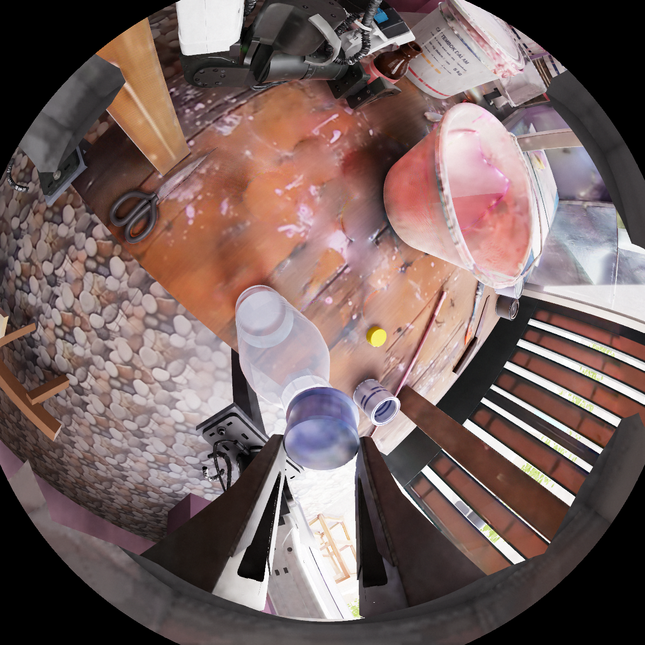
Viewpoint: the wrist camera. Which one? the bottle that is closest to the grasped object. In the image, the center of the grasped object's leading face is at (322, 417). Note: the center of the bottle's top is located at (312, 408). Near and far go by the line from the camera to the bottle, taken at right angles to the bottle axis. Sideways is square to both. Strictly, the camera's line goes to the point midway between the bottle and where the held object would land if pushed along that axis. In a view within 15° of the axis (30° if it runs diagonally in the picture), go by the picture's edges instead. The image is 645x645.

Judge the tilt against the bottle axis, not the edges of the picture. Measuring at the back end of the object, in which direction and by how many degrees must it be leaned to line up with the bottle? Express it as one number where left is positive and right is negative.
-19°
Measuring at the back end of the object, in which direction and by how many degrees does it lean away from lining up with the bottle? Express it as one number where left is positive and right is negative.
+19°
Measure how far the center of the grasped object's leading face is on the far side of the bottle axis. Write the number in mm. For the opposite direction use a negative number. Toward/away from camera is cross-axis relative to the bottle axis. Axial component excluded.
1.7
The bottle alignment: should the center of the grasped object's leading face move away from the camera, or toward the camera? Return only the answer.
Toward
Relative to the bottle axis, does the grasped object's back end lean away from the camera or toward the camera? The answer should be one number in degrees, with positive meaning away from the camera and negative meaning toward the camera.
-12
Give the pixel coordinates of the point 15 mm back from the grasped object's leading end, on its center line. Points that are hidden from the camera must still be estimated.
(321, 439)
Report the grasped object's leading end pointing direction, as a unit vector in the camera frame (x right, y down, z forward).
[0.03, -0.23, 0.97]
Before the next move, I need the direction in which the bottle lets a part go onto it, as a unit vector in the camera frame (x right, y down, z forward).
[-0.35, -0.27, 0.90]
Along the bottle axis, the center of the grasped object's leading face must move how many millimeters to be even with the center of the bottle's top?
7.3 mm
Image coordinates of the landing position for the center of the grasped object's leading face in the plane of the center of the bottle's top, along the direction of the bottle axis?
(317, 408)
